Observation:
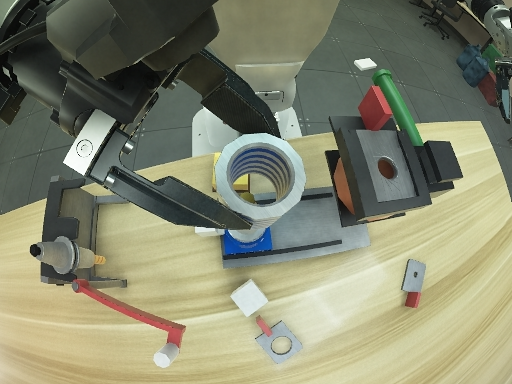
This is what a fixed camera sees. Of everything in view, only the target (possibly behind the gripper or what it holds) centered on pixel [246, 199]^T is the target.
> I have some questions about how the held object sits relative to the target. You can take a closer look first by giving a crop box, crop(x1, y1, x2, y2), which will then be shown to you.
crop(200, 150, 300, 250)
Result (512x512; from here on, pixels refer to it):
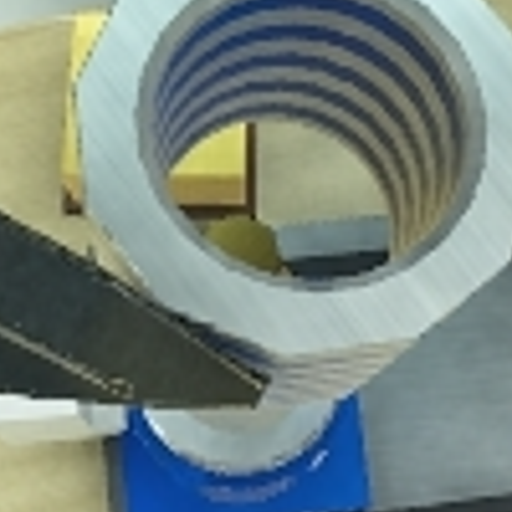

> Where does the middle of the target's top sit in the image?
x=237, y=254

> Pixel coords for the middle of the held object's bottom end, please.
x=272, y=235

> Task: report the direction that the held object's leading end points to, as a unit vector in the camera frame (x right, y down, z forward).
[-0.10, 0.28, 0.95]

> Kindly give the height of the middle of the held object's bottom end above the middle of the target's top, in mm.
6.4 mm

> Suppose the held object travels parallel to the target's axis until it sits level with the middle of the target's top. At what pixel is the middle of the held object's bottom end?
x=271, y=249

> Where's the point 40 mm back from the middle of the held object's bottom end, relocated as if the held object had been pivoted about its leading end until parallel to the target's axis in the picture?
x=282, y=115

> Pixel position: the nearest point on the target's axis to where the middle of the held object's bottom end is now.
x=237, y=240

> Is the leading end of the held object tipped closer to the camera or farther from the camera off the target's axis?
farther

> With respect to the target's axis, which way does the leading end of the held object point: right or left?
left

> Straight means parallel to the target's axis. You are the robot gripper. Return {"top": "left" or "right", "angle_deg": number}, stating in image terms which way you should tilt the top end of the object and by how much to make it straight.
{"top": "left", "angle_deg": 4}

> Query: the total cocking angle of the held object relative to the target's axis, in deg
5 degrees
